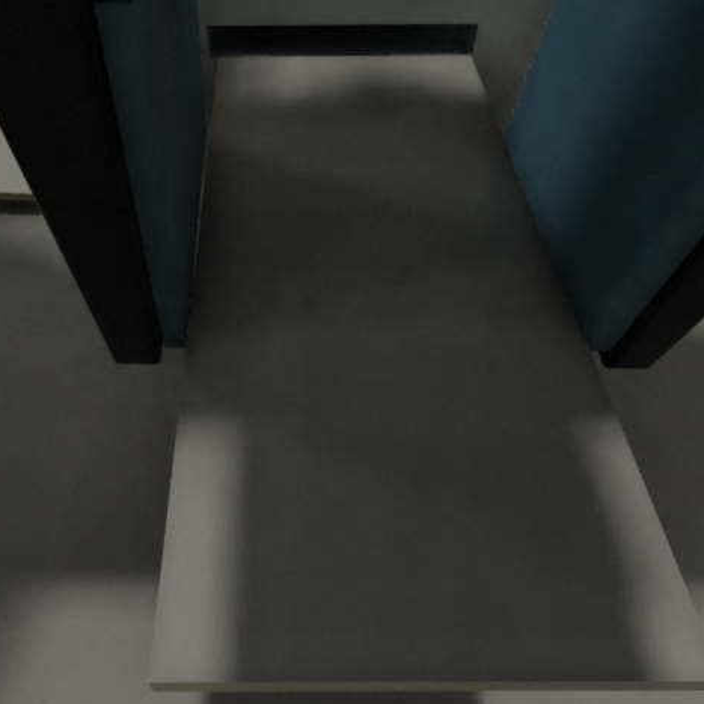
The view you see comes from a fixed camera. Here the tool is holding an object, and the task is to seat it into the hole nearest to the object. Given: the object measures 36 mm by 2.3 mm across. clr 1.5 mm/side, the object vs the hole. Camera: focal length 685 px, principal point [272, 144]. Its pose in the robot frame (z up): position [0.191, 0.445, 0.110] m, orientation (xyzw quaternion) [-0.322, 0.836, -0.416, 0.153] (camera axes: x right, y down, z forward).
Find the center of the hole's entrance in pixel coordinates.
[341, 41]
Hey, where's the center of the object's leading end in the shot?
[343, 62]
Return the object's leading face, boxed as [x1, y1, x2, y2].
[218, 54, 470, 70]
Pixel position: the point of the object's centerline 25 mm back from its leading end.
[360, 181]
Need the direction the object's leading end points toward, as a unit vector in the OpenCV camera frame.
[0.00, -0.64, 0.77]
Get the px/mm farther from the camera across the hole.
6.0
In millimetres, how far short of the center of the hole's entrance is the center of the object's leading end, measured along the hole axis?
3.0 mm
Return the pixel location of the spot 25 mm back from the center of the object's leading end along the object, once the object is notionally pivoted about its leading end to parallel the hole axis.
[364, 173]
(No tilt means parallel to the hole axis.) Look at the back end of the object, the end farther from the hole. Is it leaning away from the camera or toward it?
Away
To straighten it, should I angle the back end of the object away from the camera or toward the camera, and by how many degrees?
Toward the camera, 2 degrees
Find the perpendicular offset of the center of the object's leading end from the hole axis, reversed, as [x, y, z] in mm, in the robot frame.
[0.1, 0.1, 1.9]
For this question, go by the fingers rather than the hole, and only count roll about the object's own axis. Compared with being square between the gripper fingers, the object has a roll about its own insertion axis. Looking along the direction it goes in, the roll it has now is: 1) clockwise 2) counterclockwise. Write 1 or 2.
2
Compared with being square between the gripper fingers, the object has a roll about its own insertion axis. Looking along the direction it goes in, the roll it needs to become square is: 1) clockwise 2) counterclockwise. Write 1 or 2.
1
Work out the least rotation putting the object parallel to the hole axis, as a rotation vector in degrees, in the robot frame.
[2, 2, 1]
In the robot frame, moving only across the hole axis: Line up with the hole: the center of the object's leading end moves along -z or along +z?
+z
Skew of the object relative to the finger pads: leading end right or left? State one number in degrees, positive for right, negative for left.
0
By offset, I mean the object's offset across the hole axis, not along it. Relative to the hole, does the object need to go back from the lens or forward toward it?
Forward toward the lens, 1.8 mm.
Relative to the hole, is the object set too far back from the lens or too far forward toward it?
Too far back from the lens, 1.8 mm.
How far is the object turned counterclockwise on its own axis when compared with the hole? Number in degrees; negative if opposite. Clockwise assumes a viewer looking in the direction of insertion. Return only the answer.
0
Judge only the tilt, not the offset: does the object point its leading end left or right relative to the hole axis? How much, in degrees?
1° right
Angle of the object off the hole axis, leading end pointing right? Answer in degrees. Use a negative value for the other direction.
+1
